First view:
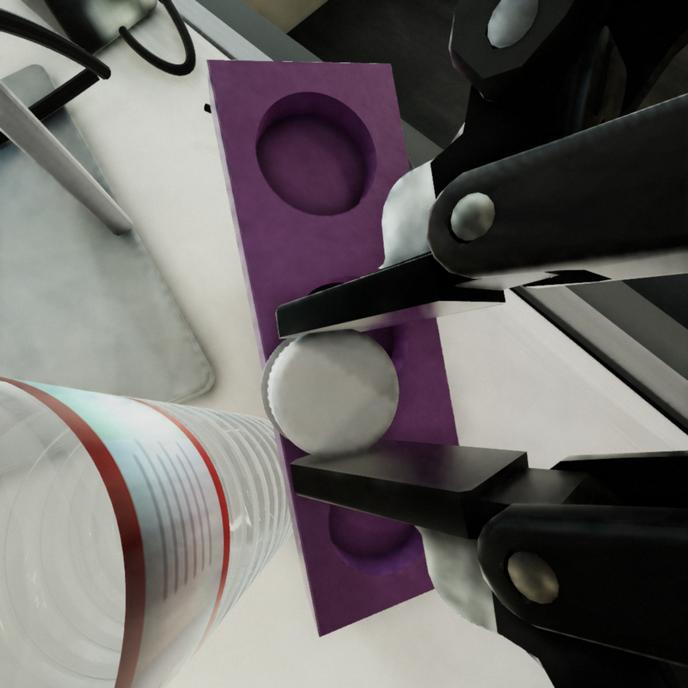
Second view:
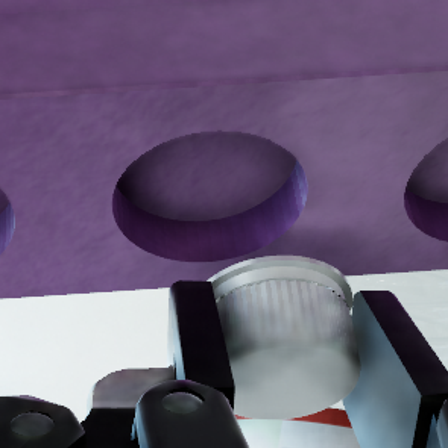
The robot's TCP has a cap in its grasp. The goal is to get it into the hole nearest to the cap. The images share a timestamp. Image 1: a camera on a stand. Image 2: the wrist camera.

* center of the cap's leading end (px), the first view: (321, 387)
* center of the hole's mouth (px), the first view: (353, 337)
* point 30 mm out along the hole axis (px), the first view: (400, 331)
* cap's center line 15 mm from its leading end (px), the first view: (337, 392)
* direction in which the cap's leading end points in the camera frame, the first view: [-0.27, 0.04, 0.96]
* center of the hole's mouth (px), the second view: (209, 201)
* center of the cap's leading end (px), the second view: (271, 302)
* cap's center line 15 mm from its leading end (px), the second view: (282, 376)
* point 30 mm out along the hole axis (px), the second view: (230, 349)
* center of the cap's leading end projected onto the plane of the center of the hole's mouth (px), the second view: (262, 249)
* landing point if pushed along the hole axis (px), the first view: (310, 383)
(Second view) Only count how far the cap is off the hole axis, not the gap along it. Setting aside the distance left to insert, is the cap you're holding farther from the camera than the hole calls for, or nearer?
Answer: Farther
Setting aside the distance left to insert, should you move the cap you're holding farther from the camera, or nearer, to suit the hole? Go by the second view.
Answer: Nearer
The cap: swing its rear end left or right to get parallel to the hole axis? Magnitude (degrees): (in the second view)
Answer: right, 1.5°
